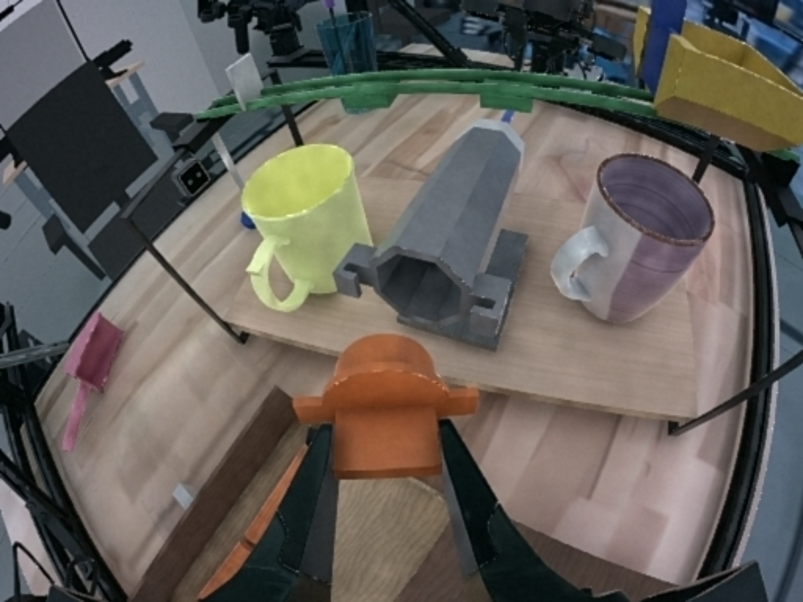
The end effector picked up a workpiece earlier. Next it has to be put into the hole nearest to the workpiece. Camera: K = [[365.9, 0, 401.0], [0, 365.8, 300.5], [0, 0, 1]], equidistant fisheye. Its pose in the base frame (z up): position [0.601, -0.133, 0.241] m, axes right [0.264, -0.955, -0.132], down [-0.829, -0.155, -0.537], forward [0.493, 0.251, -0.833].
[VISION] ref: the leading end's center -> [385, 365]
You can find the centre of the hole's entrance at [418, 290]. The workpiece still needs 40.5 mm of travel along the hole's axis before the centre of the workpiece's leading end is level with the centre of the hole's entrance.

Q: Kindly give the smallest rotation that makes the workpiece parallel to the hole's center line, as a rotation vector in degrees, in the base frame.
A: [-5, -10, -26]
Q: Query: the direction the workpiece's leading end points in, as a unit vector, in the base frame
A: [0.89, 0.34, -0.30]
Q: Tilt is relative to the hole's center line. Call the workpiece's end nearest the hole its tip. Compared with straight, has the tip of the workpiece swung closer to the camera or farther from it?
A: farther
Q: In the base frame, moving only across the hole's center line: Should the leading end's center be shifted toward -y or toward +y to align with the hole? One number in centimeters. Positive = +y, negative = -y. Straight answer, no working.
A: 0.2
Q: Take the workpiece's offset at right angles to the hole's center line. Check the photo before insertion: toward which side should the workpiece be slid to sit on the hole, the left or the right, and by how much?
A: The left, 2 mm
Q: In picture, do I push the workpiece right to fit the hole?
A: No
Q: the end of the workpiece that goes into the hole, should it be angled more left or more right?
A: right
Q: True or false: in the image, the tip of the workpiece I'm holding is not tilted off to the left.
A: False
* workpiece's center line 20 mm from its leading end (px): [385, 407]
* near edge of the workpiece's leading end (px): [395, 332]
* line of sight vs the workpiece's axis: 49.1°
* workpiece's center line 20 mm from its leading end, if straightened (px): [362, 408]
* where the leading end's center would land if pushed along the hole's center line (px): [422, 292]
